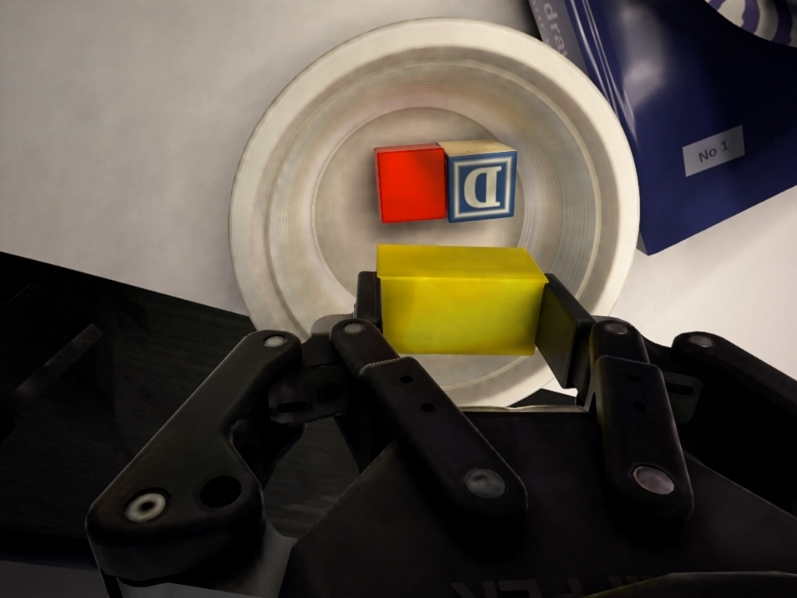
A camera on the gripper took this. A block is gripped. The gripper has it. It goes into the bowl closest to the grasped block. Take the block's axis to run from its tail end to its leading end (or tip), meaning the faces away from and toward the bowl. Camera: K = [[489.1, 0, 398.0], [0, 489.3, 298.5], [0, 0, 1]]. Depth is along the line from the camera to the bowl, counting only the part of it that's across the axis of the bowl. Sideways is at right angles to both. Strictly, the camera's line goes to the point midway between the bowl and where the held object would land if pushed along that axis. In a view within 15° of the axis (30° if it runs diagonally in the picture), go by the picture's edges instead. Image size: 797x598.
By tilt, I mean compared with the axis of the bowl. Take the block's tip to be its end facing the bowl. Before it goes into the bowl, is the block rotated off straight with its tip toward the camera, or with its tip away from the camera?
It's rotated with its tip toward the camera.
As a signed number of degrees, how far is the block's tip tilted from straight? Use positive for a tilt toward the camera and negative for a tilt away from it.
+3.2°
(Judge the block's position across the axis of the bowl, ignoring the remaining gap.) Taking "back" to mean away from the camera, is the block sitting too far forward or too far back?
too far back
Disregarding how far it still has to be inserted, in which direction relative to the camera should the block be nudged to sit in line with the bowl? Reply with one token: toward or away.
toward
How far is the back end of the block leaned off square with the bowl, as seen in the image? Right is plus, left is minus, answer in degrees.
-6.3°
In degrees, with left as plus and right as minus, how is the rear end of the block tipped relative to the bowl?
+6.3°
